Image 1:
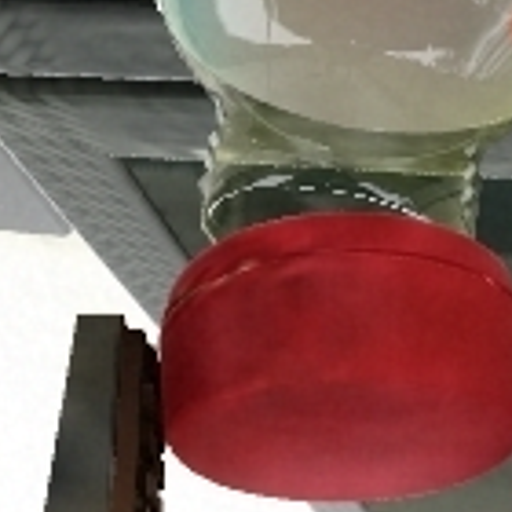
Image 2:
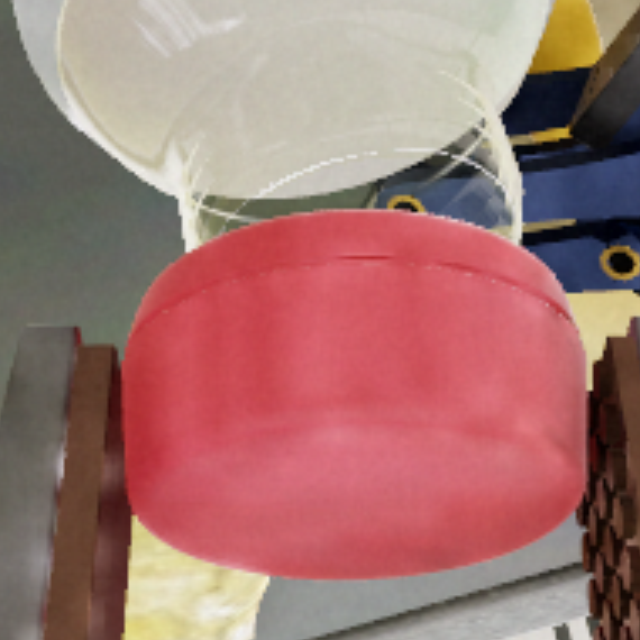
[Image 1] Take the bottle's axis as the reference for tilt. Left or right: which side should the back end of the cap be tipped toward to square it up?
Left
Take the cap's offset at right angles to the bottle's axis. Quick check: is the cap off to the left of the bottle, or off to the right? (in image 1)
It's off to the right.
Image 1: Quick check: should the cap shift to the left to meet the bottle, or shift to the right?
It should shift to the left.
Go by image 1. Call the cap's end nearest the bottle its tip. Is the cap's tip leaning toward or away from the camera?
It's leaning away from the camera.
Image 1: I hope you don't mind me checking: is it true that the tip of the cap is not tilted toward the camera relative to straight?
Yes
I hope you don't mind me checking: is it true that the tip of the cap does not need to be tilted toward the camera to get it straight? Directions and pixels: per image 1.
No
